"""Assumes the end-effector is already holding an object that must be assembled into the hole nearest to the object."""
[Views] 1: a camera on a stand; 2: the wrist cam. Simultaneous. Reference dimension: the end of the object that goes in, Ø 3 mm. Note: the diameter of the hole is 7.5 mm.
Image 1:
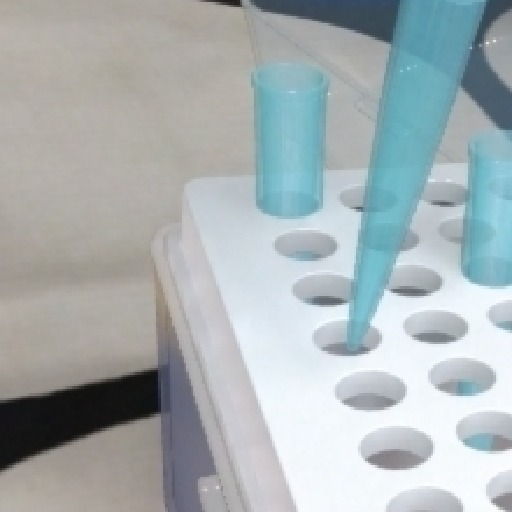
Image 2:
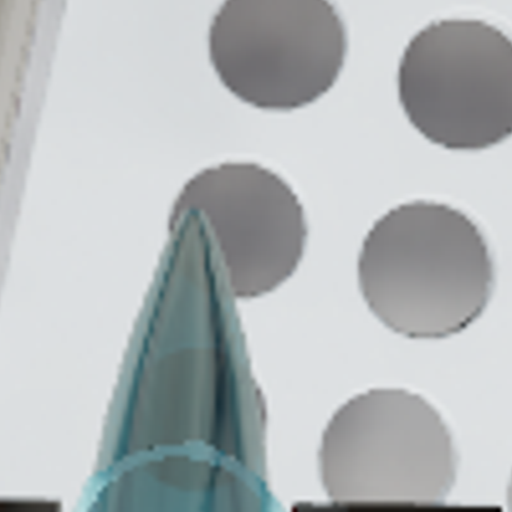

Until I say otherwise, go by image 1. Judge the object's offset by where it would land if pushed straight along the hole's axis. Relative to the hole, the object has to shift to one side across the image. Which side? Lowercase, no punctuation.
right
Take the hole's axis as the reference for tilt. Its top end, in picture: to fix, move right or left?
left
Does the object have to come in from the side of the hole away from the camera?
No
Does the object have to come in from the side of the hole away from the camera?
No
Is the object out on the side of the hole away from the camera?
No
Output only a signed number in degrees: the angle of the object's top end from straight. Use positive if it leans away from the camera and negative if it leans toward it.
-14
